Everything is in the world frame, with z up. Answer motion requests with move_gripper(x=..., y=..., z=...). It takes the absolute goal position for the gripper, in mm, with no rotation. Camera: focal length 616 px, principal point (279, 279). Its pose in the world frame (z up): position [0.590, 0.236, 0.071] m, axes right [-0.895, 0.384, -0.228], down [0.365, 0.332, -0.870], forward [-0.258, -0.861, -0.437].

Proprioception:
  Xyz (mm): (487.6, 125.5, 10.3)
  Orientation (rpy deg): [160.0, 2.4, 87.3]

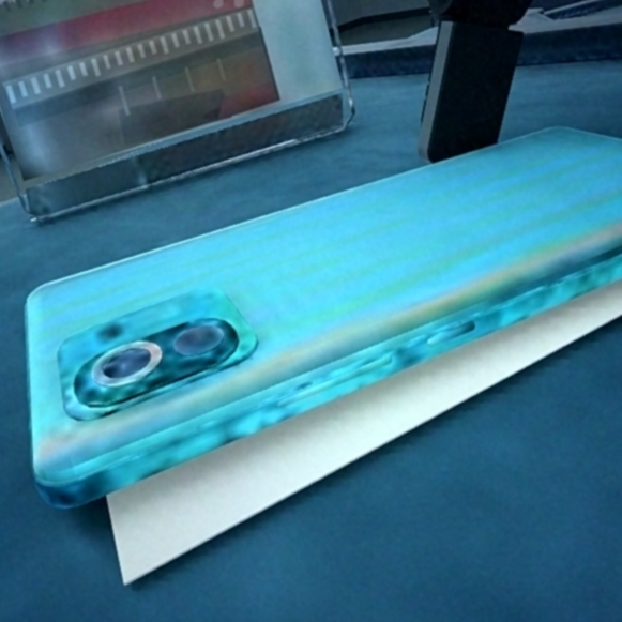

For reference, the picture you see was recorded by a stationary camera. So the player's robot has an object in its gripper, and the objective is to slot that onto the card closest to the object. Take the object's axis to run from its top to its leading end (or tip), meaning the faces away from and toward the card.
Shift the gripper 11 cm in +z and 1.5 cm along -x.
move_gripper(x=472.6, y=125.5, z=120.3)

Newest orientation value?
[160.0, 2.4, 87.3]
